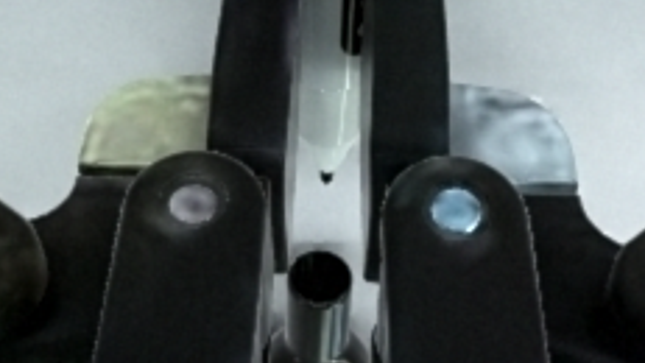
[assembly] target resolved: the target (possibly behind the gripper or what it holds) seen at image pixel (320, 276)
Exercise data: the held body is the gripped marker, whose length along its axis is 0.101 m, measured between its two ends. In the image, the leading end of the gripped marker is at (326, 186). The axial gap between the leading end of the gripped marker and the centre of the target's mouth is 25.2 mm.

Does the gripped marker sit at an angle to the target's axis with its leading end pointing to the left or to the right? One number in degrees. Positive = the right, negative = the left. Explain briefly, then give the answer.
Leading end at (326, 186)
30 mm back along its center line: (330, 33)
If it were straight, that would be at (333, 31)
The difference has a component of 3.0 px to the left
At about 8.6 px/mm, that's 3.0 / 8.6 = 0.3 mm
Its back end leans asin(0.3 / 30) = 1° that way, so its leading end points to the right
Answer: 1
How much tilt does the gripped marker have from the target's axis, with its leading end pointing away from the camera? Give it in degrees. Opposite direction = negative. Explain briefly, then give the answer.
Leading end at (326, 186)
30 mm back along its center line: (330, 33)
If it were straight, that would be at (333, 31)
The difference has a component of 2.1 px nearer to the camera
At about 6.23 px/mm, that's 2.1 / 6.23 = 0.3 mm
Its back end leans asin(0.3 / 30) = 1° that way, so its leading end points further from the camera
Answer: 1
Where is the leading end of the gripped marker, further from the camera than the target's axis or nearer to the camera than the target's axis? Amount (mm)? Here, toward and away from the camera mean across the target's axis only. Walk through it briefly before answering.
Leading end at (326, 186), target at (320, 276)
Gap along the axis ≈ 25.2 mm
Pushed straight in, it lands at (321, 287)
Its miss has a component of 10.9 px nearer to the camera
Scale that way ≈ 5.69 px/mm
Offset = 10.9 / 5.69 = 1.9 mm
Answer: Nearer, 1.9 mm
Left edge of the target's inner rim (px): (291, 275)
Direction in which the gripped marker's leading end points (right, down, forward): [0.00, 0.64, 0.77]
